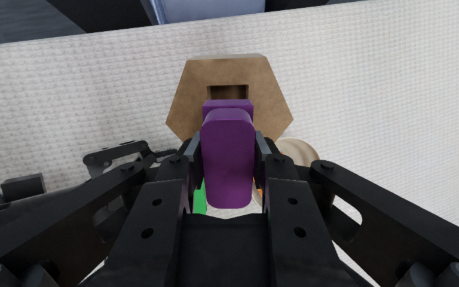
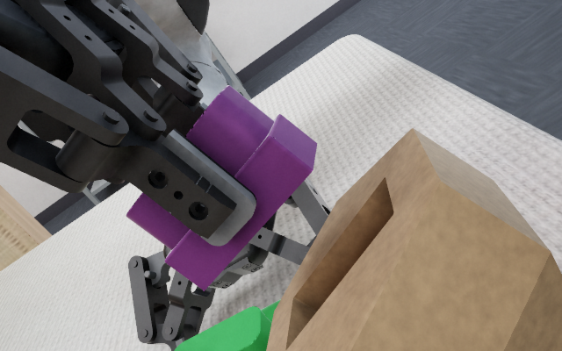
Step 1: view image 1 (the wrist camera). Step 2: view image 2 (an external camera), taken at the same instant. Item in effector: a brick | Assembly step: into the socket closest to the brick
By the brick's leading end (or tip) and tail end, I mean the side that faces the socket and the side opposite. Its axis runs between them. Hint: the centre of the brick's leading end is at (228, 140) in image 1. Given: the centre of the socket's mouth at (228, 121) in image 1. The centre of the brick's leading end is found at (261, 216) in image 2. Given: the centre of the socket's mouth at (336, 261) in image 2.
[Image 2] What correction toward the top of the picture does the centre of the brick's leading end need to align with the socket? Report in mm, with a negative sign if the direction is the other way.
0.0
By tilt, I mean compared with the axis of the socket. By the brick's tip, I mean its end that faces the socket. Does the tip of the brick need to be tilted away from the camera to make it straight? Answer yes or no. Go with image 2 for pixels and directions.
no
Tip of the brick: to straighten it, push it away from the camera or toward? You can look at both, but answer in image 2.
Toward
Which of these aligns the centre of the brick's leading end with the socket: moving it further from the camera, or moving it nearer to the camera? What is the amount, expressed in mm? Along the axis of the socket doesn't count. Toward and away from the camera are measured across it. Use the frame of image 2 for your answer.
further, 0.1 mm
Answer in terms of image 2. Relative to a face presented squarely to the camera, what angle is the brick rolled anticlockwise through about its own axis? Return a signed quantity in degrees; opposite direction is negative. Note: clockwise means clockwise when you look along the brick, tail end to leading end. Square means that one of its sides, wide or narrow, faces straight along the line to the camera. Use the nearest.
-25.1
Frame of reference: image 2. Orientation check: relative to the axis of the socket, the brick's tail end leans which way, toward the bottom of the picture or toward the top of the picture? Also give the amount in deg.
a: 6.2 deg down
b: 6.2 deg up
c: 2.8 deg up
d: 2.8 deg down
b
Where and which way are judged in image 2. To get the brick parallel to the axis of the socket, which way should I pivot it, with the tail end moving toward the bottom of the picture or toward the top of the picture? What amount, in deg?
down, 6.2 deg
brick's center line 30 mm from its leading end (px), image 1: (228, 161)
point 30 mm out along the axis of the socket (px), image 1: (228, 138)
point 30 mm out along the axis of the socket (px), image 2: (269, 220)
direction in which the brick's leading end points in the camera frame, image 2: [0.78, 0.61, 0.14]
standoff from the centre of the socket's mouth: 33.5 mm
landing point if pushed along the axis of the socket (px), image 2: (336, 261)
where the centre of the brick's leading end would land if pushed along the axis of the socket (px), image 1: (229, 121)
